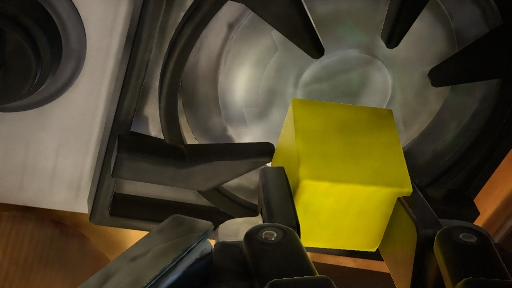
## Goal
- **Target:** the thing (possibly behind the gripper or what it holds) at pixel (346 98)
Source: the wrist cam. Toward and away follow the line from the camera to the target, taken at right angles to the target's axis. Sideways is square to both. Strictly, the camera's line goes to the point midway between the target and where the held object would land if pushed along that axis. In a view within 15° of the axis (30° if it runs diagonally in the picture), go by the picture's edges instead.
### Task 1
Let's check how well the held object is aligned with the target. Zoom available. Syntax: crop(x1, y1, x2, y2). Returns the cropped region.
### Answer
crop(150, 10, 390, 250)
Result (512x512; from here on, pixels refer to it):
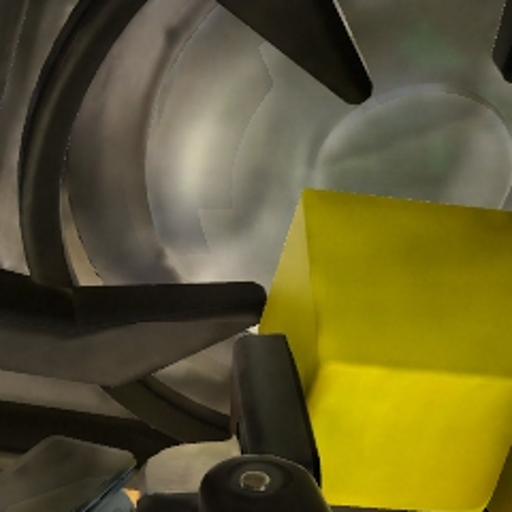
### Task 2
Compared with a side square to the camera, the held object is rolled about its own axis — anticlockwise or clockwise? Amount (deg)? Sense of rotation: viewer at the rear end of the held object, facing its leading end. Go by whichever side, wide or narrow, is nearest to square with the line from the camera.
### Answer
clockwise, 21 deg
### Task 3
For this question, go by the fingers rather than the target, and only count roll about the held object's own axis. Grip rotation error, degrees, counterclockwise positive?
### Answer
-7°
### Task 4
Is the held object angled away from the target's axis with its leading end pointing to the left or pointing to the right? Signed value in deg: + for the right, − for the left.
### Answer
+10
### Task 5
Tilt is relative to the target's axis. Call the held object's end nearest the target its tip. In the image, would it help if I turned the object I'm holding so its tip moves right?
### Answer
No
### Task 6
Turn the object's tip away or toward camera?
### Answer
away
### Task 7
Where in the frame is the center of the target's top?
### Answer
(418, 188)
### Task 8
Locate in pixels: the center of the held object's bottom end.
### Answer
(381, 271)
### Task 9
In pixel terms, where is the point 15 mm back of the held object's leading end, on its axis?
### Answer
(394, 356)
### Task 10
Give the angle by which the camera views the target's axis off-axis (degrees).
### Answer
39 deg
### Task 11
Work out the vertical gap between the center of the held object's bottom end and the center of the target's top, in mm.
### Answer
16.0 mm
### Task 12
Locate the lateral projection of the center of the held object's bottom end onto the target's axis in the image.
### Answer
(449, 253)
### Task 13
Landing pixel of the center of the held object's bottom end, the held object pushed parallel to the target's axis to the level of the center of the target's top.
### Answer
(354, 205)
